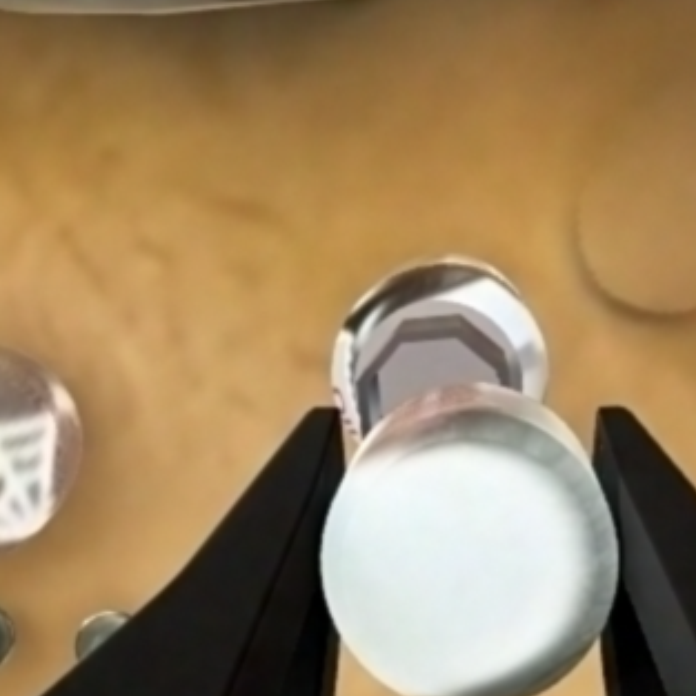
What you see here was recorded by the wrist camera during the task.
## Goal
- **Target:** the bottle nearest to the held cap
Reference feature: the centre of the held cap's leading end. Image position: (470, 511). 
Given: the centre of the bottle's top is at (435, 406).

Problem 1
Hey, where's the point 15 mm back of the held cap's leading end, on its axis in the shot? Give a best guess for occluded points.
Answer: (469, 549)
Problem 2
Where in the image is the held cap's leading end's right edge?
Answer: (599, 512)
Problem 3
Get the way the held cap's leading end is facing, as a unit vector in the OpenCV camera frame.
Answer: [0.02, 0.04, 1.00]
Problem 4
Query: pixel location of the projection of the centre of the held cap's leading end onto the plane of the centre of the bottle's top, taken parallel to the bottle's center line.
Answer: (469, 447)
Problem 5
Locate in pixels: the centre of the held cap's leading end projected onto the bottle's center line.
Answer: (427, 460)
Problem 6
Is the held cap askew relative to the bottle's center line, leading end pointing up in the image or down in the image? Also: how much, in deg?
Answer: 4° down
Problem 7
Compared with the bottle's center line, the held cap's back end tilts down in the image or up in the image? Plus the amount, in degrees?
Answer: 4° up
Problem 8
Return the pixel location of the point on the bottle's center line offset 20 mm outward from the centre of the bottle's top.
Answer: (430, 440)
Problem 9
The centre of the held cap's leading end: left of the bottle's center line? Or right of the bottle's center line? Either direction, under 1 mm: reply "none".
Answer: right
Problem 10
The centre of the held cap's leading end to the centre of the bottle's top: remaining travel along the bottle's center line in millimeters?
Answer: Unclear from nearly end-on: roughly 19 to 34 mm. A look from the side would settle it.
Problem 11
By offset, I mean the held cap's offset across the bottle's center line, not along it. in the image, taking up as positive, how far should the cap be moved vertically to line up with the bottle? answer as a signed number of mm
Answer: +5 mm
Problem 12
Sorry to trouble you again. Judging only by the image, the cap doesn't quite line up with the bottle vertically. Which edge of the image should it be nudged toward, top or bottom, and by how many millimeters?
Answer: Top, 5 mm
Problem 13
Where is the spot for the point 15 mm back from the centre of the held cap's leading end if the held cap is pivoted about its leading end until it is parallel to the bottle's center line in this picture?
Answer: (471, 560)
